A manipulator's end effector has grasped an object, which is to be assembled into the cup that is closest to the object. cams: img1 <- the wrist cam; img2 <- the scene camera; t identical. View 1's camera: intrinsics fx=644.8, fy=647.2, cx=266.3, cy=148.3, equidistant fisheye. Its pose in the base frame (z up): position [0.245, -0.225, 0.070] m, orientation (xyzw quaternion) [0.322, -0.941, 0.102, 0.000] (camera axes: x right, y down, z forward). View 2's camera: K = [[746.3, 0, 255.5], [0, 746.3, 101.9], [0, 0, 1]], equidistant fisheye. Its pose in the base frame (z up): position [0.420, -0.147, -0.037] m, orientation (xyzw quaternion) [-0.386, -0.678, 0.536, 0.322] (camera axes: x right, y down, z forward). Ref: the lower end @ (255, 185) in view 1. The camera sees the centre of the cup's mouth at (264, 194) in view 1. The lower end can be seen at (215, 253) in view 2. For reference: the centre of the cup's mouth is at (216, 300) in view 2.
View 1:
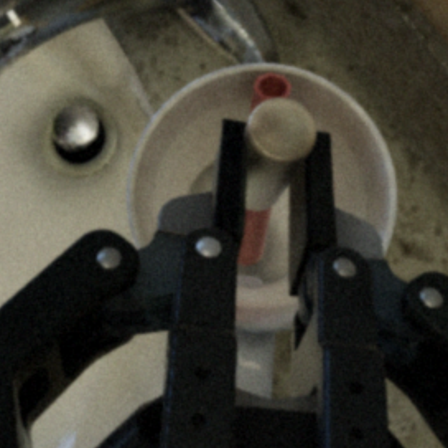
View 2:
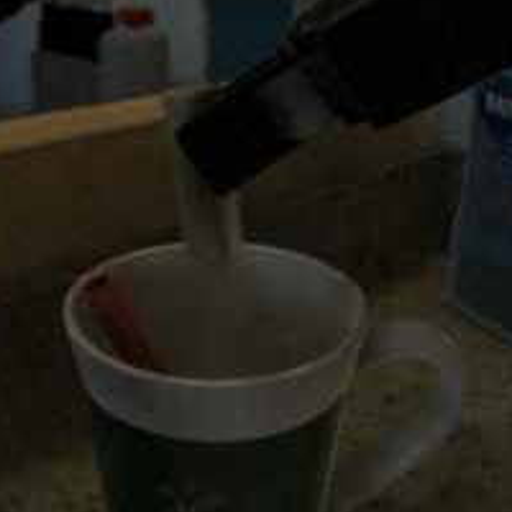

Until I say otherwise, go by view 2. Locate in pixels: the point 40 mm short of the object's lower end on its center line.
(194, 118)
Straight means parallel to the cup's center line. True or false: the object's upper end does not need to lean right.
false
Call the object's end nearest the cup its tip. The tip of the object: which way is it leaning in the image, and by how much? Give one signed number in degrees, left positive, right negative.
-9°
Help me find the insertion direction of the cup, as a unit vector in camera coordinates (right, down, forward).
[-0.02, 0.98, 0.22]
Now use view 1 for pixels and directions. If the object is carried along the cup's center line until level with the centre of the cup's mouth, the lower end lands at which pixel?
(252, 192)
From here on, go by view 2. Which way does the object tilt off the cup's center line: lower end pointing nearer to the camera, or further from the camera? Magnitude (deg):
nearer, 4°
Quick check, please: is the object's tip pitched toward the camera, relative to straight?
Yes
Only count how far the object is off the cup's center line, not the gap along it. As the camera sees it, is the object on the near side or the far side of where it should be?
the near side
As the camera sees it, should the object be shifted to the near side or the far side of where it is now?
the far side
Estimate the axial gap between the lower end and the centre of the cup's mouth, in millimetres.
17 mm
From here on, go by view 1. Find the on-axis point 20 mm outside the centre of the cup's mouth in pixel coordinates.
(268, 186)
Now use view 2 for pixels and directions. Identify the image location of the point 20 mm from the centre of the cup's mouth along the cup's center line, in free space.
(216, 240)
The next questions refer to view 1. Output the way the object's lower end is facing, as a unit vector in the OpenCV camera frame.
[-0.15, 0.33, 0.93]
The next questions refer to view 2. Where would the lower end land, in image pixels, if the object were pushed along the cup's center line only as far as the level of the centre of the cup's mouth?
(215, 306)
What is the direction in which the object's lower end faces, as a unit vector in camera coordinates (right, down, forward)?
[0.13, 0.98, 0.15]
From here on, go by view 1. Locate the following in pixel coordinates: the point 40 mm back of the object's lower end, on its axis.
(276, 140)
